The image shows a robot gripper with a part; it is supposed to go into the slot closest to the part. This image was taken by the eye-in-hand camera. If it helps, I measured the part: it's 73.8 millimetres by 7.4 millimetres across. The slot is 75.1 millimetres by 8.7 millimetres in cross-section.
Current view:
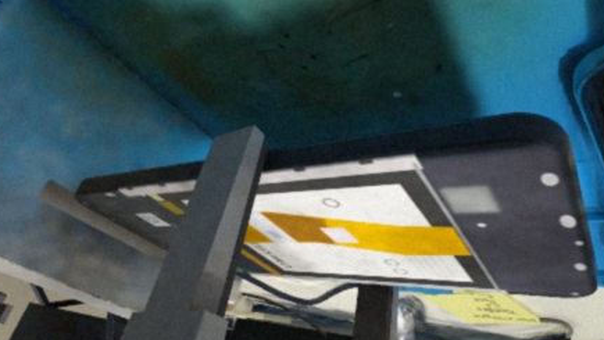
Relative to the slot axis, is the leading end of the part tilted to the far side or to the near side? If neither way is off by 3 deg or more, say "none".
none
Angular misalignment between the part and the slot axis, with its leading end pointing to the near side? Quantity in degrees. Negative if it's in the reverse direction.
0
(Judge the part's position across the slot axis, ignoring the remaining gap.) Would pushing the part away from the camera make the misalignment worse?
Yes
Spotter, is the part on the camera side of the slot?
No
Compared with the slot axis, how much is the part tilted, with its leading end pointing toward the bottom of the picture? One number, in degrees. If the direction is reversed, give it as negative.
0
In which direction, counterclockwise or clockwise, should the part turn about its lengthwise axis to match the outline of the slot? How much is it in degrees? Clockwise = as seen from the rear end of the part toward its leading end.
0 deg
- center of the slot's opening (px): [125, 232]
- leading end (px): [146, 231]
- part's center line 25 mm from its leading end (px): [183, 231]
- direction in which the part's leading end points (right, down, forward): [-0.81, 0.03, 0.59]
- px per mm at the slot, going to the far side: 2.1
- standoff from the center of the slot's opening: 0.0090 m
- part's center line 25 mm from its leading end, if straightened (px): [183, 230]
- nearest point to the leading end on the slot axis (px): [137, 232]
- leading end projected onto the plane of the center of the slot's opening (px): [135, 231]
